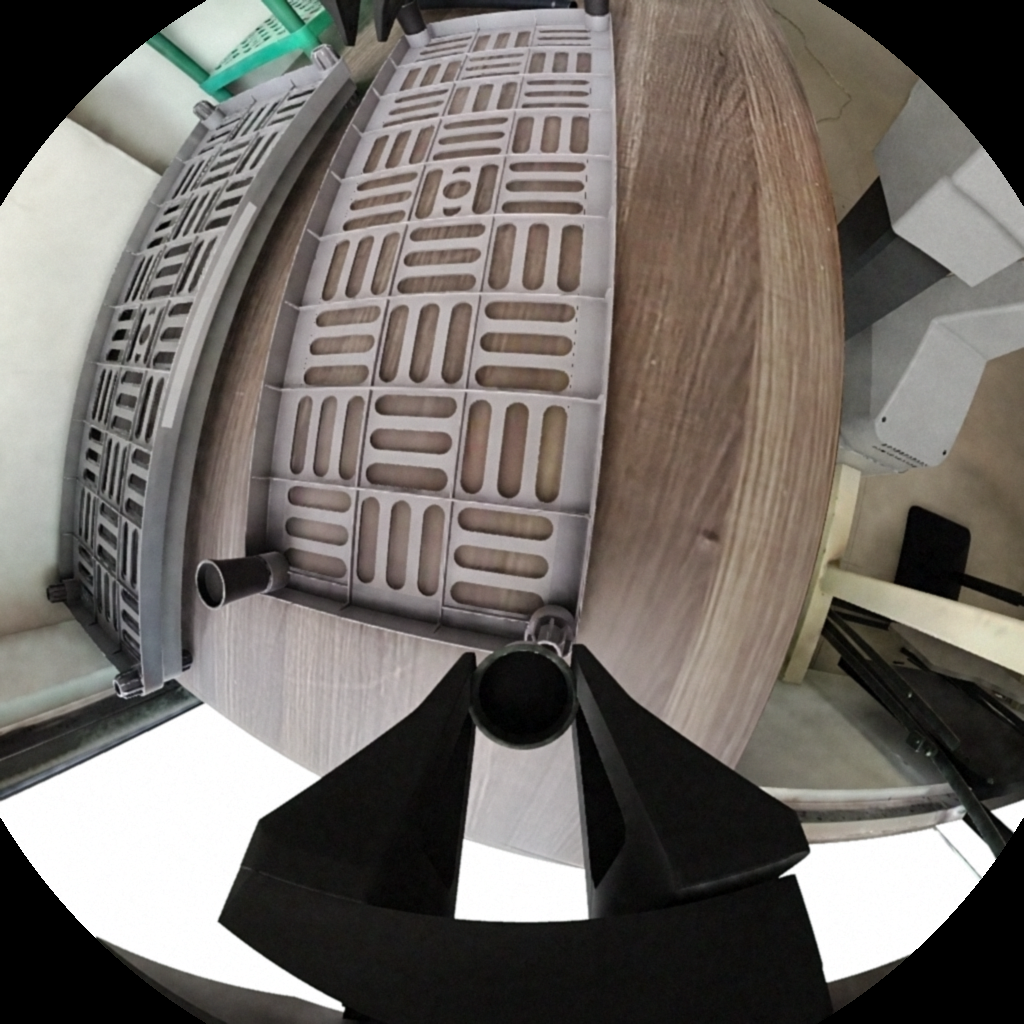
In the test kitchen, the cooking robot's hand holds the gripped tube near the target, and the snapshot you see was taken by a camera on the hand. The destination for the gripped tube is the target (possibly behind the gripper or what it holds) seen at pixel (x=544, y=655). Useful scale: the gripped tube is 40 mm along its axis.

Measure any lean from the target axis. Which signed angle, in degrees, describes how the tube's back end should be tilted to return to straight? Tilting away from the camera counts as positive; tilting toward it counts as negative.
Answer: +16°
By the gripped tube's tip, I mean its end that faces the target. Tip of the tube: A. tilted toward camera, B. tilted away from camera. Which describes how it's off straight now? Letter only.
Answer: B
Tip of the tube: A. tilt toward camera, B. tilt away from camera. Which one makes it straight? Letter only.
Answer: A
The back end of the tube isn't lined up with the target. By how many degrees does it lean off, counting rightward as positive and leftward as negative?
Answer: +4°
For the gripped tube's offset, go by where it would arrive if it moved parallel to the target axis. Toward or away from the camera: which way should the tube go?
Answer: Away from the camera
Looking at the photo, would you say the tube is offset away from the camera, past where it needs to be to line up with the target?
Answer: No
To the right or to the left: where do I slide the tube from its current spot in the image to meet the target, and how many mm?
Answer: To the right, 6 mm
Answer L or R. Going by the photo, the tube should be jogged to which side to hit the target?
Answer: R
